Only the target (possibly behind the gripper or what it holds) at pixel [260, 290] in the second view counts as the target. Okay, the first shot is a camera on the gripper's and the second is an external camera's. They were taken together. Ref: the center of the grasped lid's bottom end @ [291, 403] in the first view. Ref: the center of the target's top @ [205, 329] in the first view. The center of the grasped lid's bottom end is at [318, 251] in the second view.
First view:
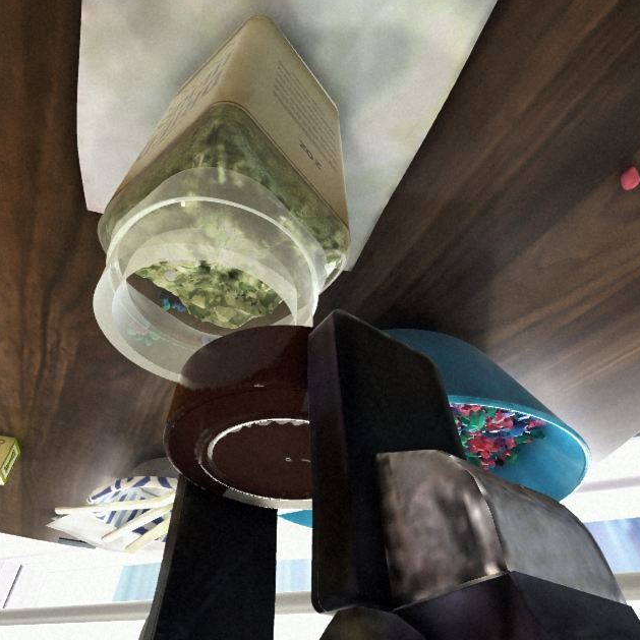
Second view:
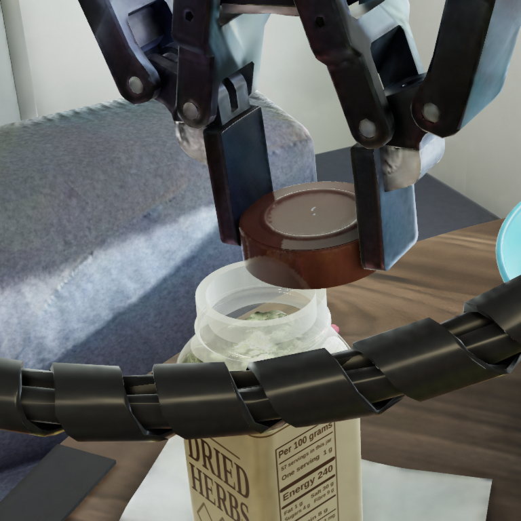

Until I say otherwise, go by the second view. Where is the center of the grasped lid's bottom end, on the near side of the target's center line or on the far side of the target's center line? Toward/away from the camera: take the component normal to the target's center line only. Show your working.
The second view: leading end at [318, 251], target at [260, 290]
The first view: leading end at [291, 403], target at [205, 329]
Let g be the gap along the axis, d the offset away from the second view's camera, and s the offset to the right in the second view
s ≈ 17.2 mm
In the second view it looks 10.6 mm out along the axis: 0.86 g + 0.51 d - 0.02 s = 10.6
In the first view it looks 19.6 mm across the axis (right is positive): 0.96 d + 0.28 s = 19.6
Solving: g = 3.6 mm, d = 15.4 mm
Final answer: far side
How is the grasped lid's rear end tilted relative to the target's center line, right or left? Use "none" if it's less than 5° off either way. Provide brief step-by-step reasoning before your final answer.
Leading end at [318, 251]
10 mm back along its center line: [314, 221]
If it were straight, that would be at [316, 220]
The difference has a component of 1.9 px left
At about 3.44 px/mm, that's 1.9 / 3.44 = 0.6 mm
Its rear end leans asin(0.6 / 10) = 3° that way, so its leading end points right
Final answer: none
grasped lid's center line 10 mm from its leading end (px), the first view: [288, 449]
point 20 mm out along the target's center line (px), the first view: [180, 434]
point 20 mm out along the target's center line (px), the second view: [256, 229]
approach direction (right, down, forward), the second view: [0.06, 0.87, 0.49]
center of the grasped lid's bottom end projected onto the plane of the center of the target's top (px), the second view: [318, 261]
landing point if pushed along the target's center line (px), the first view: [291, 388]
